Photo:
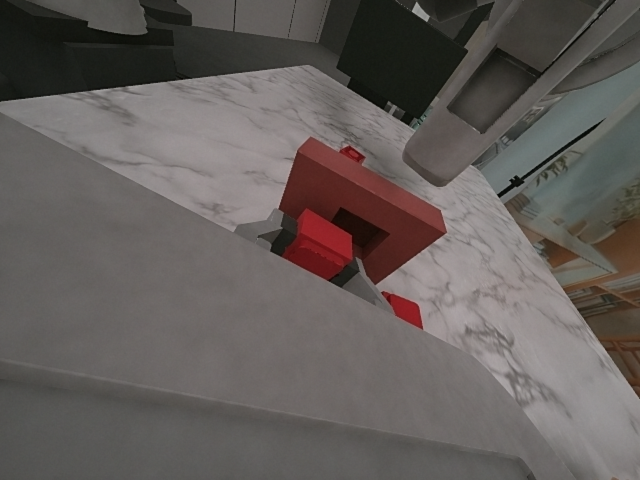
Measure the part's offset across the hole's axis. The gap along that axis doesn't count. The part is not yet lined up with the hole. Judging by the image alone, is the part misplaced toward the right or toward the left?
Toward the left
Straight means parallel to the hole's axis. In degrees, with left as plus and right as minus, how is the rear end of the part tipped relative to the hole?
-10°
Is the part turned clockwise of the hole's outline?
Yes.
